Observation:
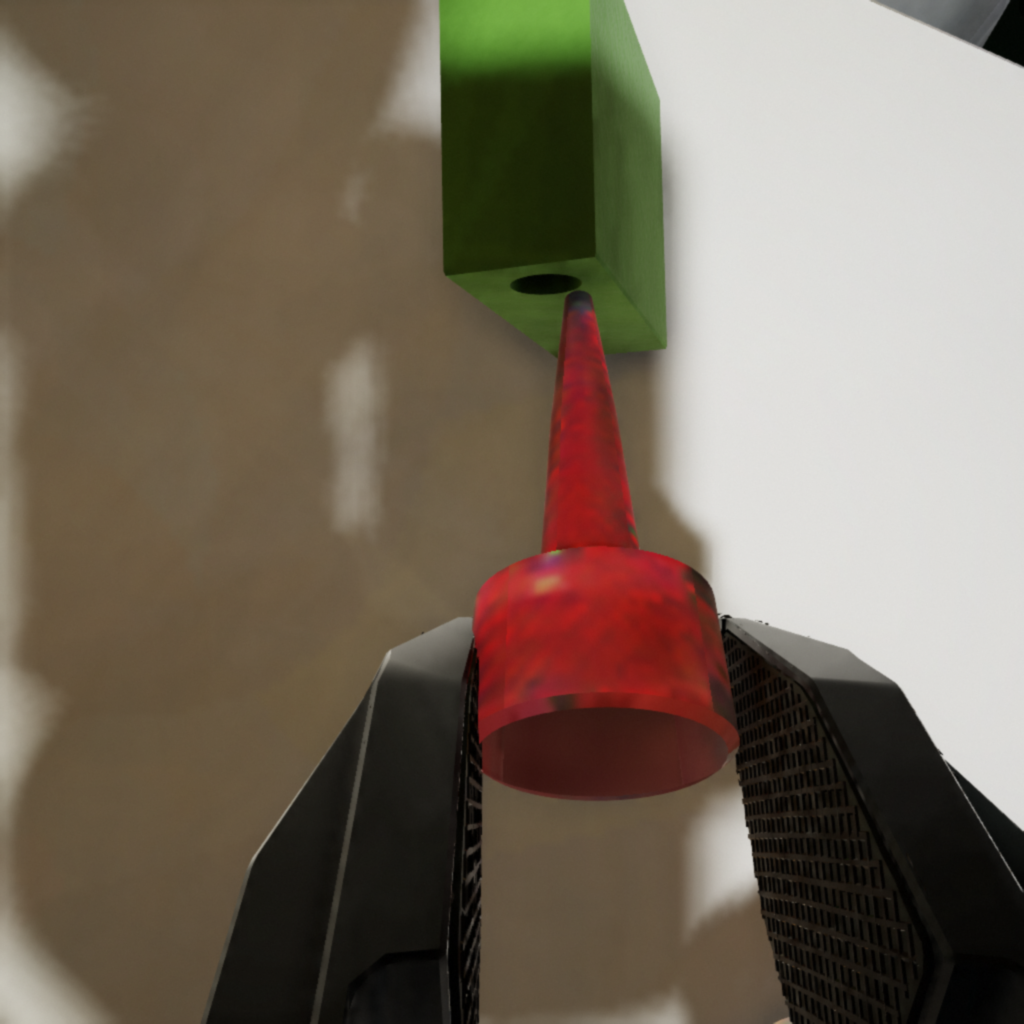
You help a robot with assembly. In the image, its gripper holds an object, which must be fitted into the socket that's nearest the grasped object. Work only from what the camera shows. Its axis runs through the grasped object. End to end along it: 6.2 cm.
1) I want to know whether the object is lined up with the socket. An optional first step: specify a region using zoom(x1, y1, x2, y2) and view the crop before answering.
zoom(470, 230, 770, 530)
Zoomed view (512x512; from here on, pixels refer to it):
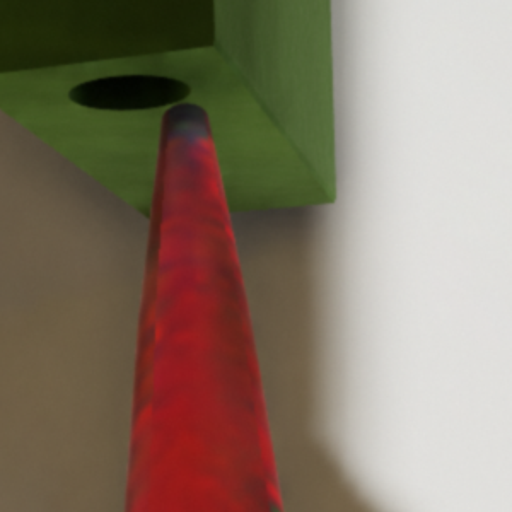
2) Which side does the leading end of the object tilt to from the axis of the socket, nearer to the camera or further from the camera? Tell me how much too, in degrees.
29.8 degrees further
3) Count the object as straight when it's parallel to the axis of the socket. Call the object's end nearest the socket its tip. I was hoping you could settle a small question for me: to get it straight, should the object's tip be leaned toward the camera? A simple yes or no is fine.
Yes
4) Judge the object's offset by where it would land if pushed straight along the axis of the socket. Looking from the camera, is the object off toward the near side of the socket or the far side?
Near side
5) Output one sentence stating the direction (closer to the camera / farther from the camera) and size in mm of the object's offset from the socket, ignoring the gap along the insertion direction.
The object is 2.1 mm closer to the camera.
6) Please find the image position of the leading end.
(184, 119)
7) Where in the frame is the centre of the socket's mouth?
(129, 93)
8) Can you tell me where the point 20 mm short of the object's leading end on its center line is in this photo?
(195, 323)
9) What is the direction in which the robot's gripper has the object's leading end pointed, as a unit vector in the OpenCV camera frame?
[0.00, -0.84, 0.54]
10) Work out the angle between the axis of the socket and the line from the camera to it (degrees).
73.1
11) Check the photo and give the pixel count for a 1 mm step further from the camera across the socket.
3.8
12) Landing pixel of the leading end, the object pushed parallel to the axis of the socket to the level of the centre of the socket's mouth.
(183, 83)
